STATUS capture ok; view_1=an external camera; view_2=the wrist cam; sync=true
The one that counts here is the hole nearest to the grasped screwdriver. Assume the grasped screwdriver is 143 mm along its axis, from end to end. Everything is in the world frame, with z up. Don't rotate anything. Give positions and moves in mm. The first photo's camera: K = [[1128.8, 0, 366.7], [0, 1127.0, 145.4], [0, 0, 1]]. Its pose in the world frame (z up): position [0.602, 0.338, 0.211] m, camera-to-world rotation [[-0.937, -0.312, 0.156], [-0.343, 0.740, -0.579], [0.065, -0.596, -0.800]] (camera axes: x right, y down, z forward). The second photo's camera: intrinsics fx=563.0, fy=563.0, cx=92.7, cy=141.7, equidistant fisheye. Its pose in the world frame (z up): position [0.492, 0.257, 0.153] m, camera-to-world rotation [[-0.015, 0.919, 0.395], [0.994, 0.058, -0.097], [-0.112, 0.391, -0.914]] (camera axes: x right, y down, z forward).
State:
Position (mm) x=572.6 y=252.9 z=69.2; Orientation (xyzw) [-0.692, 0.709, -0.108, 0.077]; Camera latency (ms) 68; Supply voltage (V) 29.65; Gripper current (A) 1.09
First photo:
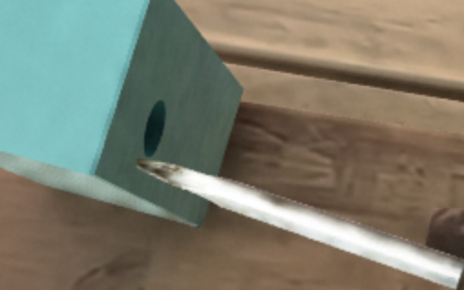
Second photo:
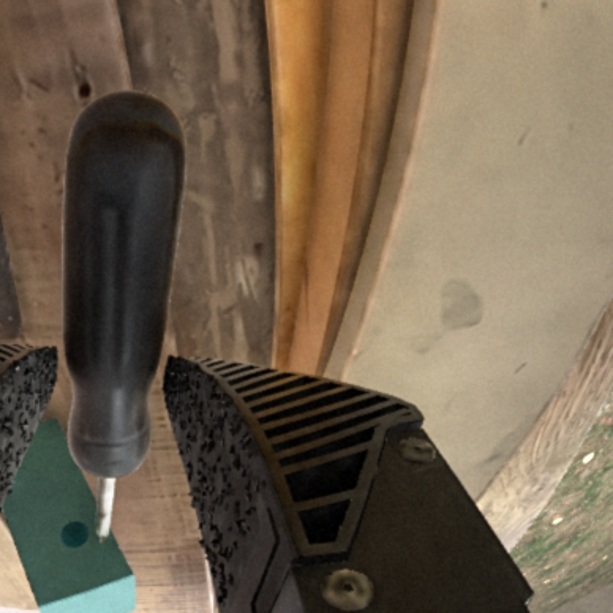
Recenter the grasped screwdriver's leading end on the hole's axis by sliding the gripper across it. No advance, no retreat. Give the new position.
x=573.3 y=244.3 z=66.6
